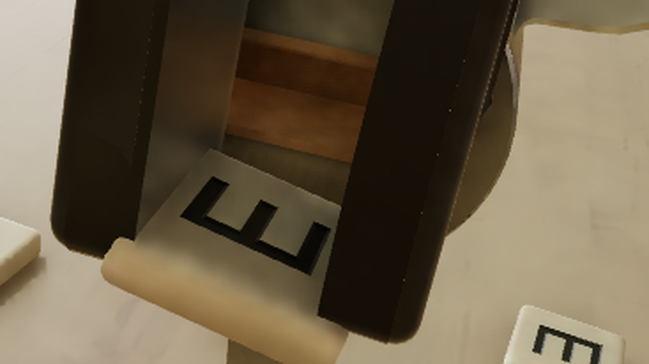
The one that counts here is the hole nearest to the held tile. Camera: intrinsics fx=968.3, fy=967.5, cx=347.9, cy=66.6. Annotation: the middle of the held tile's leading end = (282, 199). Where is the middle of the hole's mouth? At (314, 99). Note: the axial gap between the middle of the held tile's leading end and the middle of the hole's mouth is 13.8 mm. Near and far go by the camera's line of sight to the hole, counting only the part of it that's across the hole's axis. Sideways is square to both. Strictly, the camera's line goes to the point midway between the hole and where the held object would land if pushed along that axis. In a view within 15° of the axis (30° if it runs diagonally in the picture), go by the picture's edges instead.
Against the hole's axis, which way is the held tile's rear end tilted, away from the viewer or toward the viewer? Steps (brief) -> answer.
Leading end at (282, 199)
10 mm back along its center line: (252, 250)
If it were straight, that would be at (251, 258)
The difference has a component of 7.7 px toward the viewer
At about 10.12 px/mm, that's 7.7 / 10.12 = 0.8 mm
Its rear end leans asin(0.8 / 10) = 5° that way, so its leading end points away from the viewer
So: Toward
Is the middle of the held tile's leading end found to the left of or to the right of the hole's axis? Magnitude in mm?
Right, 1.8 mm
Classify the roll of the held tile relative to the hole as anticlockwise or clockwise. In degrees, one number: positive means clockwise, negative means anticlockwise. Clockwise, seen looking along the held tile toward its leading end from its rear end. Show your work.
Across its leading end, its midline runs from (188, 156) to (377, 241)
Matched to the hole, that would run from (183, 174) to (383, 223)
So it's rolled about 12° clockwise
So: +12
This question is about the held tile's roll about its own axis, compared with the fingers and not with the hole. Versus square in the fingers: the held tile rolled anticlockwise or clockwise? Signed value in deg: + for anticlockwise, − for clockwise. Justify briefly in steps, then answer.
Across its leading end, its midline runs from (188, 156) to (377, 241)
Square in the fingers, that would run from (184, 171) to (383, 227)
So it's rolled about 9° clockwise
So: -9
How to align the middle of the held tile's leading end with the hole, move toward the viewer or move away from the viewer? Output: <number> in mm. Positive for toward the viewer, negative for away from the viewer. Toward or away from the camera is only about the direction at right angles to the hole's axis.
+3.4
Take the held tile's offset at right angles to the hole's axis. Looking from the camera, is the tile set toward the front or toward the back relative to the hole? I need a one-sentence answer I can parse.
It is set toward the back.
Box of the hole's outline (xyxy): [196, 29, 441, 168]
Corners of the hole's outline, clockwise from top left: (205, 29), (441, 82), (422, 168), (196, 115)
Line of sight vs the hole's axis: 27°
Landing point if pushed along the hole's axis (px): (316, 134)
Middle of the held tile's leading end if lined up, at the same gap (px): (280, 160)
